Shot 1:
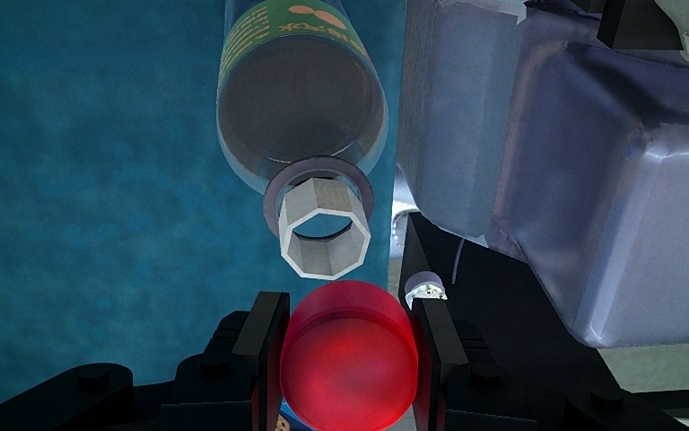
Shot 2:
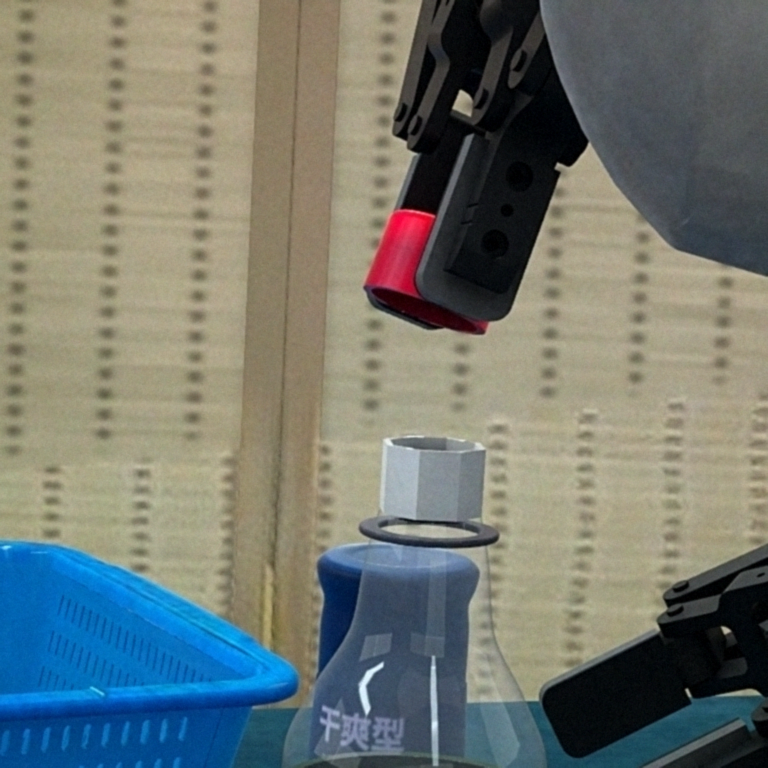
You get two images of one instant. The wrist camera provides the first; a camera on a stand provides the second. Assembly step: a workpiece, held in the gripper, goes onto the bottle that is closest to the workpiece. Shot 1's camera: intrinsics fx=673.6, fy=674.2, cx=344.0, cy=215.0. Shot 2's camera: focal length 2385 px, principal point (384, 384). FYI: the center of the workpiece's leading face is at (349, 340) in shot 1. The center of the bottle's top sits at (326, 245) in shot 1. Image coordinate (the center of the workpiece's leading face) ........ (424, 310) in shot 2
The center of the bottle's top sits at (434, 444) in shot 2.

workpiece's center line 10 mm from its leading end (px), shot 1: (349, 358)
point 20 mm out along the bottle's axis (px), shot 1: (335, 293)
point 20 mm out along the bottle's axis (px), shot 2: (439, 358)
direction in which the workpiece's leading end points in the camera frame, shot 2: [-0.35, 0.93, -0.12]
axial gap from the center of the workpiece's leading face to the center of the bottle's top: 31.2 mm
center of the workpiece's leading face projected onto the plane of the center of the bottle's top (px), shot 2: (415, 445)
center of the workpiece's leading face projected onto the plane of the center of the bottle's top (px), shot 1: (333, 260)

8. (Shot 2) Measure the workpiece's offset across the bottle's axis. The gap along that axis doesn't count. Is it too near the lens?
Yes

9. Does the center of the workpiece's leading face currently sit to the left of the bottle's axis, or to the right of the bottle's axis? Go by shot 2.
left

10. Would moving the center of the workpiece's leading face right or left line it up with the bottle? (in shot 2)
right

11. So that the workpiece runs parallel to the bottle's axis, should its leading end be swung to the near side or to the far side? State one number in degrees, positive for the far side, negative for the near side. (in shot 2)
15

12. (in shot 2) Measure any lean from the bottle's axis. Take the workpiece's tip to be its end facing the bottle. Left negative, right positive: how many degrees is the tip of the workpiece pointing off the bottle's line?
-17°

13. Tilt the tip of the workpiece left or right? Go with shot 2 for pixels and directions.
Right

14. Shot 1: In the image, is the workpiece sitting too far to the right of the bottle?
Yes

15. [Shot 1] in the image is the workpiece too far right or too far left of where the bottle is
too far right
